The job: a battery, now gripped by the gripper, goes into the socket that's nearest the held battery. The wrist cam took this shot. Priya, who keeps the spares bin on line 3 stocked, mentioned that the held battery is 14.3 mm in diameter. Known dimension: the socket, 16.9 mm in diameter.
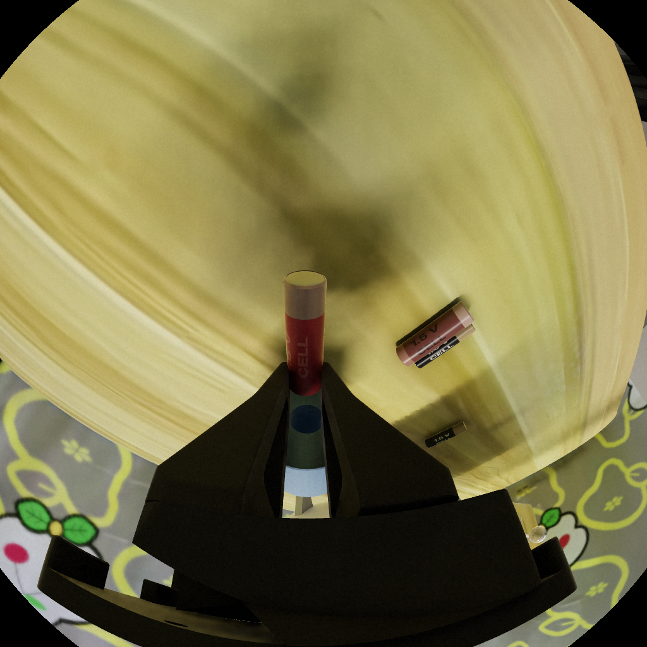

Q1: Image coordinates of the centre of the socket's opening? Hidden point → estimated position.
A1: (306, 418)
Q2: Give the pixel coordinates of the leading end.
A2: (305, 386)
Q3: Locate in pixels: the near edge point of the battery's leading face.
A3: (305, 398)
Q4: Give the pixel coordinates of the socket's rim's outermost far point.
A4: (306, 404)
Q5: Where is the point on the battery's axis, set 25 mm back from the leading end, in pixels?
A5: (304, 340)
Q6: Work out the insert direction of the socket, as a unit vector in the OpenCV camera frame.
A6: [-0.04, 0.78, 0.63]
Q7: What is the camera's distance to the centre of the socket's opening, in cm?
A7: 14.0 cm
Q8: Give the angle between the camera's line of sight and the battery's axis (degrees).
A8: 44
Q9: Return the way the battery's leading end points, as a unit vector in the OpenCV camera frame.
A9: [-0.04, 0.84, 0.55]
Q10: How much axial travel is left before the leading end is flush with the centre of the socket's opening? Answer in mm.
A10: 23.8 mm
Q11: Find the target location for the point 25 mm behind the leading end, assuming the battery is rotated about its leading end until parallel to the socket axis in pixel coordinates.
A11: (305, 344)
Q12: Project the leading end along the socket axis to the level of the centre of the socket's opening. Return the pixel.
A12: (305, 415)
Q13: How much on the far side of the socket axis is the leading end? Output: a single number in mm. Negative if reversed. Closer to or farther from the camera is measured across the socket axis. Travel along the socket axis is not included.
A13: 1.9
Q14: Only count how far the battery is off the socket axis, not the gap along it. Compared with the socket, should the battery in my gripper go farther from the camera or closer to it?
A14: It should go closer to the camera.
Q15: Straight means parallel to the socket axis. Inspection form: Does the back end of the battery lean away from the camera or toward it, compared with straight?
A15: The back end leans 6° away from the camera.
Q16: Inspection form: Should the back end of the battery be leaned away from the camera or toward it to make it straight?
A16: The back end should be leaned 6° toward the camera.
